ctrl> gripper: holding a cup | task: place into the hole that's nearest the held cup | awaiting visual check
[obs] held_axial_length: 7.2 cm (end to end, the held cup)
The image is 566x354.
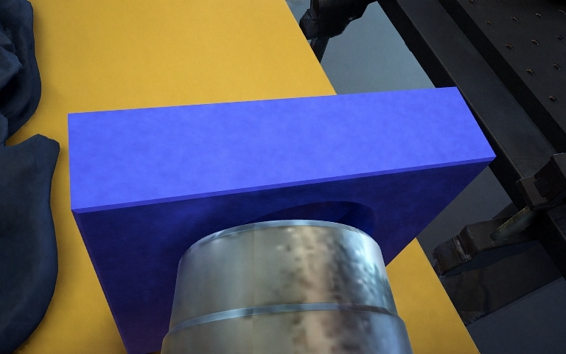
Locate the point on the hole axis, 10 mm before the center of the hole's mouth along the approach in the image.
(300, 281)
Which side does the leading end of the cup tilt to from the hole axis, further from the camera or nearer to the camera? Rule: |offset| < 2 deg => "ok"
ok
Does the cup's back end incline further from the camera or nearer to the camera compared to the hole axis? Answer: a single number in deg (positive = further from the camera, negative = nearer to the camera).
1
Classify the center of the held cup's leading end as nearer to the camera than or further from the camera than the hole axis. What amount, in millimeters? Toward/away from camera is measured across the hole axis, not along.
16.3 mm nearer
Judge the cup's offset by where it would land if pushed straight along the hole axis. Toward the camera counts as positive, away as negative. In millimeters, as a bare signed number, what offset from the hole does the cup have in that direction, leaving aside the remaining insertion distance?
16.3
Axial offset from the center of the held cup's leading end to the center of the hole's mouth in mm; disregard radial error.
7.1 mm
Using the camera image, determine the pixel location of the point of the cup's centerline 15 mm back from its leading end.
(283, 319)
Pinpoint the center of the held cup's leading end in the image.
(279, 256)
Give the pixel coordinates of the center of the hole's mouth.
(290, 248)
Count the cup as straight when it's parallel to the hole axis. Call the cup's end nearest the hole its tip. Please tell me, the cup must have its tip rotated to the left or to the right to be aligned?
To the left.
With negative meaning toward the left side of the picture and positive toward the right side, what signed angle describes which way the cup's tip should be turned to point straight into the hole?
-11°
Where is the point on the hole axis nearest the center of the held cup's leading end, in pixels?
(297, 272)
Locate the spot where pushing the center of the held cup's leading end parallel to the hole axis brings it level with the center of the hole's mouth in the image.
(272, 230)
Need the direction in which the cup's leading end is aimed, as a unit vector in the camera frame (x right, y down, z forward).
[-0.06, -0.88, 0.46]
